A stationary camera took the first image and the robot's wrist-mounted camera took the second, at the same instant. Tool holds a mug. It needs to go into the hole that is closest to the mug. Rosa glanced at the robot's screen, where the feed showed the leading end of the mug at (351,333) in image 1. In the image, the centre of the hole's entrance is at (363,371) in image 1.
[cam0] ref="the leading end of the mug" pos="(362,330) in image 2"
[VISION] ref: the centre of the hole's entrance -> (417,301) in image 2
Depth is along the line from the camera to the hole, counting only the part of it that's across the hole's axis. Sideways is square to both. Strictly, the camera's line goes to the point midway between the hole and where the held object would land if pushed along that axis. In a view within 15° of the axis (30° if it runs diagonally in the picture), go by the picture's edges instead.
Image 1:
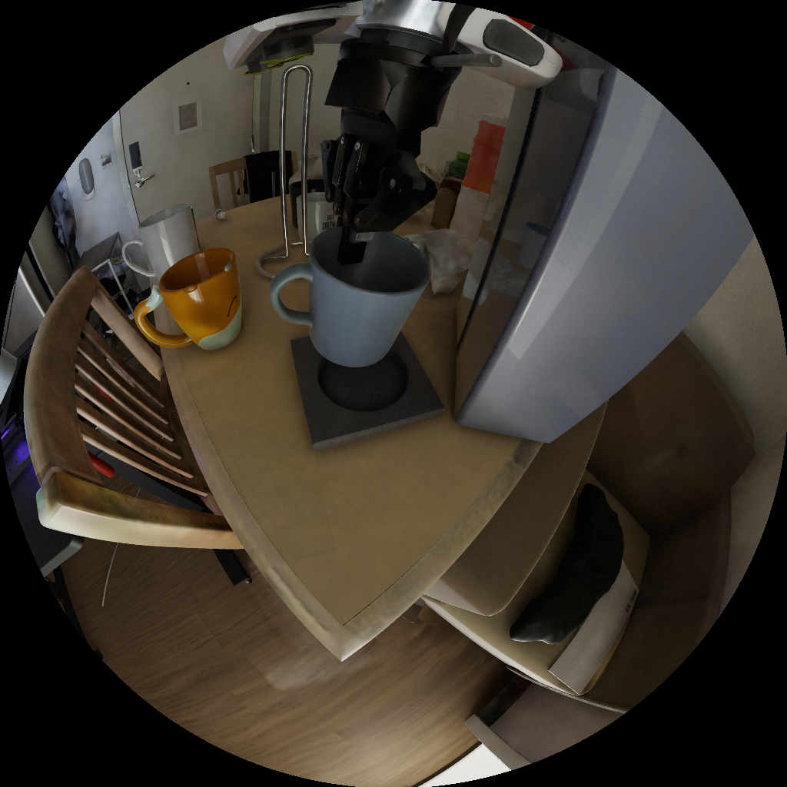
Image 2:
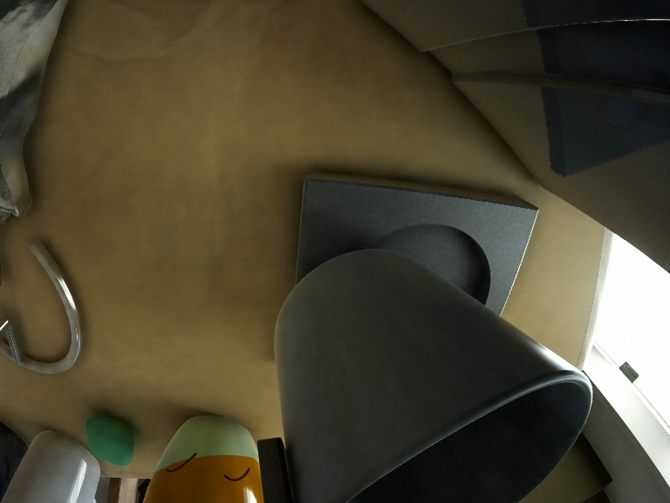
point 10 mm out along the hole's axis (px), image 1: (363,364)
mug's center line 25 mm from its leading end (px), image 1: (355,314)
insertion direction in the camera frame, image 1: [-0.14, 0.57, 0.81]
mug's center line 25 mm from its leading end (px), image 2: (383,364)
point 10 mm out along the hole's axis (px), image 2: (423,312)
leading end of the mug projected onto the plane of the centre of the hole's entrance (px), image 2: (355,304)
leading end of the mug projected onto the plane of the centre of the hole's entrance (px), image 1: (350,348)
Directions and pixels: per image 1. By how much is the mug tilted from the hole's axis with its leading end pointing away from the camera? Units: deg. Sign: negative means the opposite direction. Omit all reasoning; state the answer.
6
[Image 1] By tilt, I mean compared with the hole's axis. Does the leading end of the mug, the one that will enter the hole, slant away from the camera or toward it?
away
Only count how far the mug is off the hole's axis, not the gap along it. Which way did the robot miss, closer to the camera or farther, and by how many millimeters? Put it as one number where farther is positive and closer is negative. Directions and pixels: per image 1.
+29.6 mm
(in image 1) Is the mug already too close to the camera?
No
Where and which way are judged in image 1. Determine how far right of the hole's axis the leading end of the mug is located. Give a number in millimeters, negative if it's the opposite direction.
-13.2
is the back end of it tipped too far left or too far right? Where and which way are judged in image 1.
right
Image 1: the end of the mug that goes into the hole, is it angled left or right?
left
